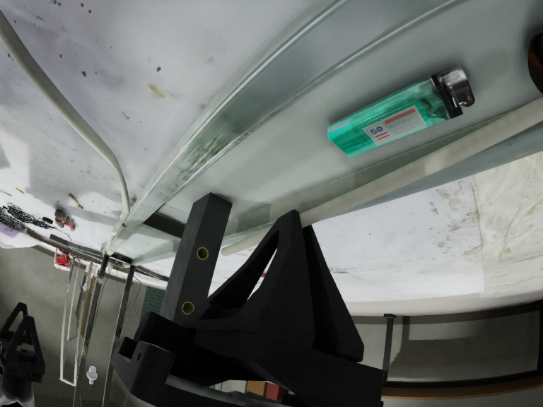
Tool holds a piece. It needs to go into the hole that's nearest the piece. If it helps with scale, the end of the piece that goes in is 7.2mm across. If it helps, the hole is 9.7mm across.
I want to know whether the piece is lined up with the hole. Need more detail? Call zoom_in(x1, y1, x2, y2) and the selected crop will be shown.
zoom_in(180, 200, 280, 300)
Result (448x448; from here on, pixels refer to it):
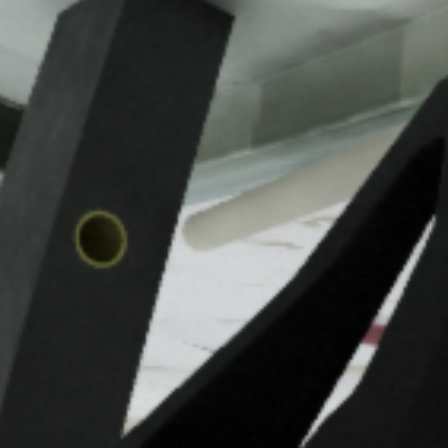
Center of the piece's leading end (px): (198, 233)
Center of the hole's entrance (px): (101, 239)
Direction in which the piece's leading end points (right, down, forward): [-0.60, 0.33, 0.73]
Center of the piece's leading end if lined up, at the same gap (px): (171, 225)
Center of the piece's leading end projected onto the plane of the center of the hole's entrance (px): (125, 246)

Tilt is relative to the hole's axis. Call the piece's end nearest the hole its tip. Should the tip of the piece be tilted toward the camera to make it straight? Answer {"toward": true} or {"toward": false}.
{"toward": true}

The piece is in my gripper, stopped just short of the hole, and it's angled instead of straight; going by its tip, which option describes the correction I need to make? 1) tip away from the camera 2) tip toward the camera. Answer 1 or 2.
2

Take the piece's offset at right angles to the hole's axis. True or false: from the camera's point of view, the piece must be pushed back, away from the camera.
False

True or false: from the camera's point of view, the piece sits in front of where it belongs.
False

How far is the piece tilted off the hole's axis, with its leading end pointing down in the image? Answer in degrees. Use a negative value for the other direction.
6

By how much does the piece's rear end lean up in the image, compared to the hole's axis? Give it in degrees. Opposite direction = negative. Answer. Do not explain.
6
